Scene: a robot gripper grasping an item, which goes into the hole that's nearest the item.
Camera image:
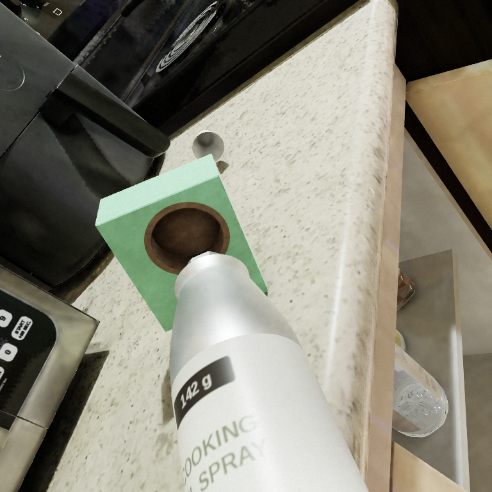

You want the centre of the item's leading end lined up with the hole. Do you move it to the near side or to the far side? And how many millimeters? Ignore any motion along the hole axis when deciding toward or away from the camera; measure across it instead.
Far side, 1 mm

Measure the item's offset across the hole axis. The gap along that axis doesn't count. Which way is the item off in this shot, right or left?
It's off to the right.

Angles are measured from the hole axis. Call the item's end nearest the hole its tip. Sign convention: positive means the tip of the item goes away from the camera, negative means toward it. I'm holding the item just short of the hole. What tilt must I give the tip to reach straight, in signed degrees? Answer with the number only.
4.6

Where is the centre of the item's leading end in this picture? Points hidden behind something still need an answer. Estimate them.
[208, 271]

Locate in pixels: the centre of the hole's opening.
[187, 240]

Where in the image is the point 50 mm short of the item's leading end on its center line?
[231, 348]

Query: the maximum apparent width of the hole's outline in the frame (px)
73 px

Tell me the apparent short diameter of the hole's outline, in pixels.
62 px

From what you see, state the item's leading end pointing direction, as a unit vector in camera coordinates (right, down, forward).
[-0.25, -0.58, 0.77]

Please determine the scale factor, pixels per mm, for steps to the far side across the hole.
1.5

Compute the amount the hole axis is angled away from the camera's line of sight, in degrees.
31.3°

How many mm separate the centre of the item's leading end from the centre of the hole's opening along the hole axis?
34 mm

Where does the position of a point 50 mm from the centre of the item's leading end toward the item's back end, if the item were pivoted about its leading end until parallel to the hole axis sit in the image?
[222, 343]

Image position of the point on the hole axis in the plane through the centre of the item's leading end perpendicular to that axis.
[192, 275]
